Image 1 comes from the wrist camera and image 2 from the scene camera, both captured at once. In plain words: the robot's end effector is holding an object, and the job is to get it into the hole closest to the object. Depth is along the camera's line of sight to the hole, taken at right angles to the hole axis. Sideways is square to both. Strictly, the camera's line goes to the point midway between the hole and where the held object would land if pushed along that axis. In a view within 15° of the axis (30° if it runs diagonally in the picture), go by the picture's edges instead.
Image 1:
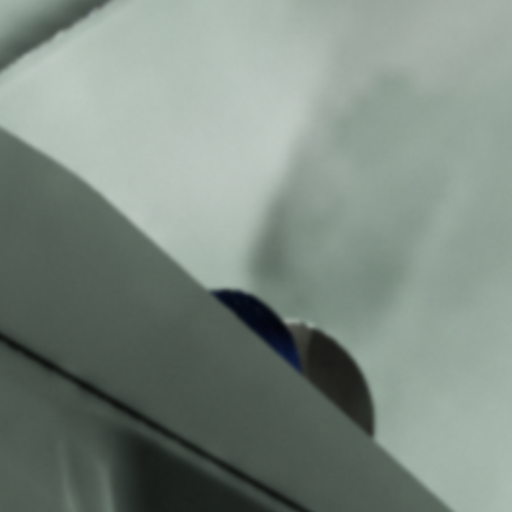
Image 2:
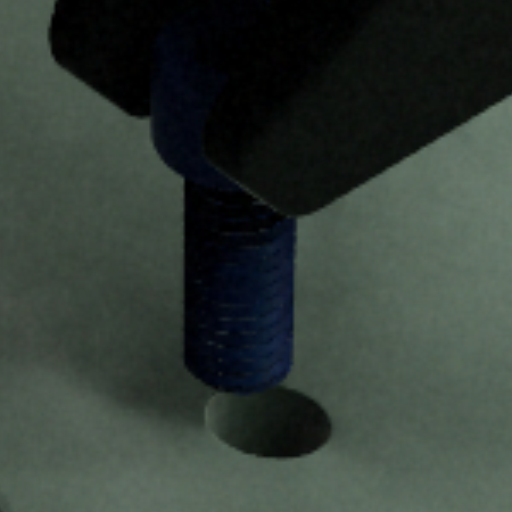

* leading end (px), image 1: [231, 371]
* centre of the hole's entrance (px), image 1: [287, 412]
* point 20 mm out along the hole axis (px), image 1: [109, 497]
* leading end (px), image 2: [237, 361]
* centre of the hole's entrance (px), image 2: [267, 419]
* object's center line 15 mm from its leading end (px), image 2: [240, 196]
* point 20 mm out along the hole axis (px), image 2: [303, 187]
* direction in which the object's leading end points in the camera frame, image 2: [0.03, 0.84, 0.55]
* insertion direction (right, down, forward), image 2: [-0.08, 0.88, 0.47]
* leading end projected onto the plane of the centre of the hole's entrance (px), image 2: [228, 419]
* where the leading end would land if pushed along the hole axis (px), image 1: [272, 355]

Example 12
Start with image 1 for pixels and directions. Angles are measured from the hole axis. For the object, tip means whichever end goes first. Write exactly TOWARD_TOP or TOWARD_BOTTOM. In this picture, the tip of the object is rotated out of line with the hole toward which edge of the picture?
TOWARD_BOTTOM

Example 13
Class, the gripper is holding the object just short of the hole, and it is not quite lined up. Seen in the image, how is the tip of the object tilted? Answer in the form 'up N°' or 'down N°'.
down 8°

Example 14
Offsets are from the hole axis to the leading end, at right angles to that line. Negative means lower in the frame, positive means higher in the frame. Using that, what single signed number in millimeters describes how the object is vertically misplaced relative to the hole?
+2.9 mm

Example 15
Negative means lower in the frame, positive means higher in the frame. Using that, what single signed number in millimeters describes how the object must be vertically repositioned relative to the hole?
-2.9 mm

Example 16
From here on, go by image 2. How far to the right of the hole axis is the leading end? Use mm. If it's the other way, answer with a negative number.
-2.8

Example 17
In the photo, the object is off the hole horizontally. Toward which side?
The left side
